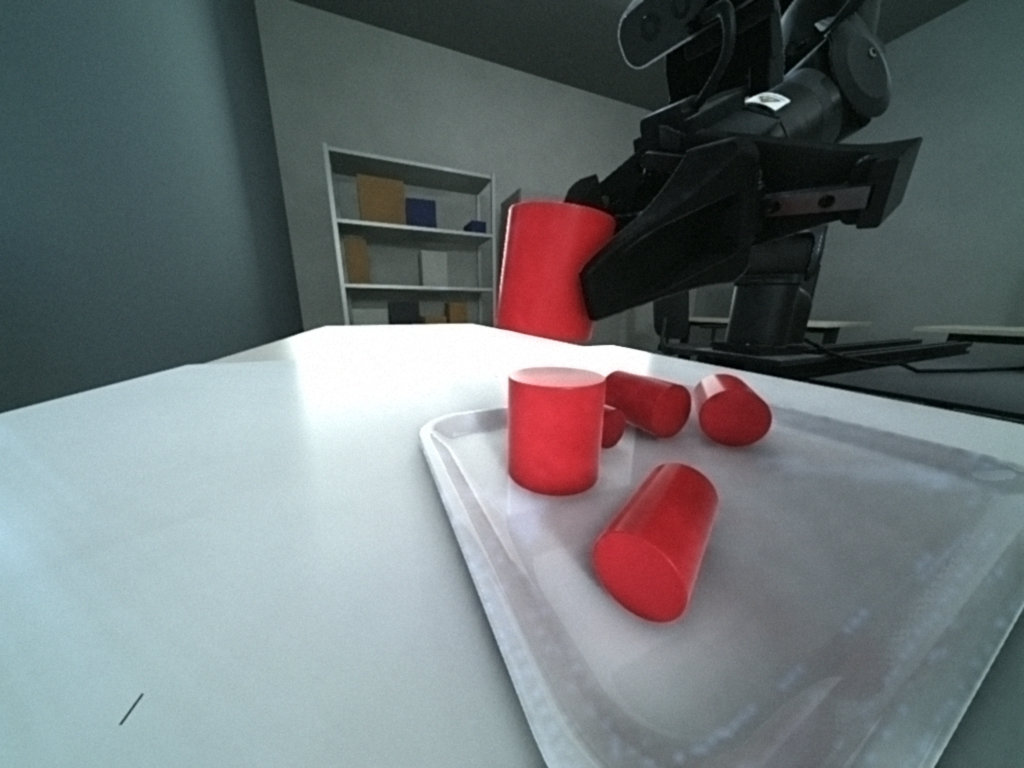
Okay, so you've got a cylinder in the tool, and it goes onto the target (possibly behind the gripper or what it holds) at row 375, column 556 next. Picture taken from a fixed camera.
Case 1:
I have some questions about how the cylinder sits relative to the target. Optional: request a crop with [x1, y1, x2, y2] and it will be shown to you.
[380, 180, 670, 470]
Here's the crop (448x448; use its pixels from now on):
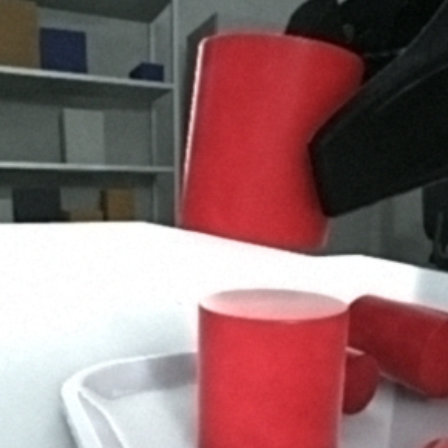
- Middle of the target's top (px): x=271, y=301
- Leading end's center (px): x=251, y=233
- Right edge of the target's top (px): x=349, y=303
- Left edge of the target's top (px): x=197, y=299
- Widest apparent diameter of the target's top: 153 px
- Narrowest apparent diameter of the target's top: 33 px
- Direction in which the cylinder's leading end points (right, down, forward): [-0.14, 0.94, 0.31]
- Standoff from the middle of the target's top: 19.6 mm
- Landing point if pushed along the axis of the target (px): x=249, y=295

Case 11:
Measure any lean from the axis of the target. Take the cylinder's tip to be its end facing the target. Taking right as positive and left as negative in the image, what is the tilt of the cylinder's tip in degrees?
-8°

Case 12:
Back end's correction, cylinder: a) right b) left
b

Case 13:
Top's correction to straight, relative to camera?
3° away from the camera.

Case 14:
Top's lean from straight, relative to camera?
3° toward the camera.

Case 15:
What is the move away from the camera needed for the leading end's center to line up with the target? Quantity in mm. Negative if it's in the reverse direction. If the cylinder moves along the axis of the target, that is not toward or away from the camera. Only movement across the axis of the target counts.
-7.6

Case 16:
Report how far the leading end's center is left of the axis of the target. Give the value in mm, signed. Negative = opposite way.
7.0
